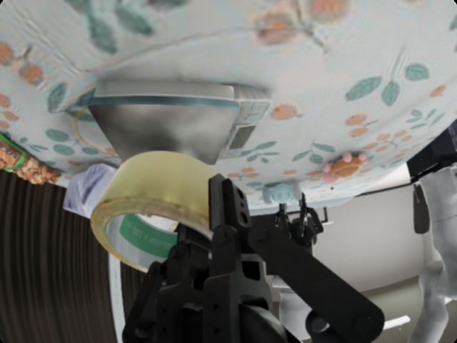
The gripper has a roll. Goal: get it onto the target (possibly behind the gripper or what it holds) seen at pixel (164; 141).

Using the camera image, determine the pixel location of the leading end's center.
(171, 204)

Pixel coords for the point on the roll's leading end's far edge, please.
(164, 236)

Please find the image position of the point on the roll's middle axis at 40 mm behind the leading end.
(160, 248)

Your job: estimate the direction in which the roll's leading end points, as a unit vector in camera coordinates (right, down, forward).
[-0.01, -0.60, 0.80]

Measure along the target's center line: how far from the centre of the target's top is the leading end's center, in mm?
46.7 mm

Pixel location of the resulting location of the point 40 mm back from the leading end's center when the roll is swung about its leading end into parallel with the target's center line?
(172, 255)

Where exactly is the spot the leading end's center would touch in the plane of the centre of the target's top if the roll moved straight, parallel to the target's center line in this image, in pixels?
(174, 150)

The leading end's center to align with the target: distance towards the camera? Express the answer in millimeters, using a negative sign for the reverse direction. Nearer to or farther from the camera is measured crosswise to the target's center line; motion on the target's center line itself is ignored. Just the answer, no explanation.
+15.5

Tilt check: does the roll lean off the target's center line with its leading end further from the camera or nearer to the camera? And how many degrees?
Further, 32°

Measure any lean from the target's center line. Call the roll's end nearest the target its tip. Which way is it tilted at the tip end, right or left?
right

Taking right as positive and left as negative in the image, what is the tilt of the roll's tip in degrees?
12°
